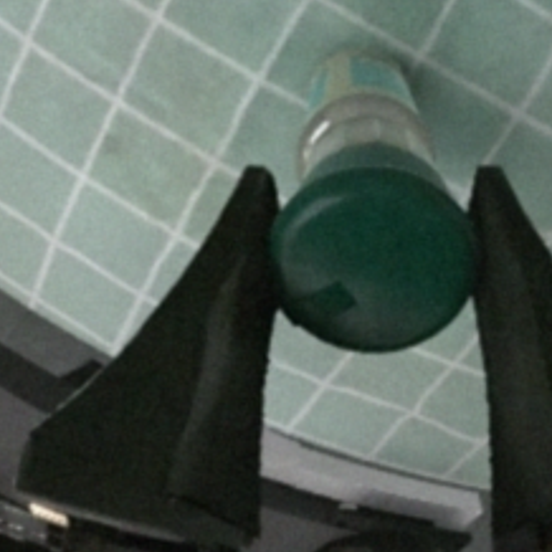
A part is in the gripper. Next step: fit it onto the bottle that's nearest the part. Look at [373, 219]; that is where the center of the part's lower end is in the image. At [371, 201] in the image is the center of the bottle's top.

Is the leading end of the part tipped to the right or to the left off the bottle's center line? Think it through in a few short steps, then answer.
Leading end at [373, 219]
20 mm back along its center line: [369, 267]
If it were straight, that would be at [379, 269]
The difference has a component of 10.0 px to the left
At about 5.8 px/mm, that's 10.0 / 5.8 = 1.7 mm
Its back end leans asin(1.7 / 20) = 5° that way, so its leading end points to the right
So: right
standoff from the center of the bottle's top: 8.9 mm
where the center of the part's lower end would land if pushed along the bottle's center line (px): [371, 202]
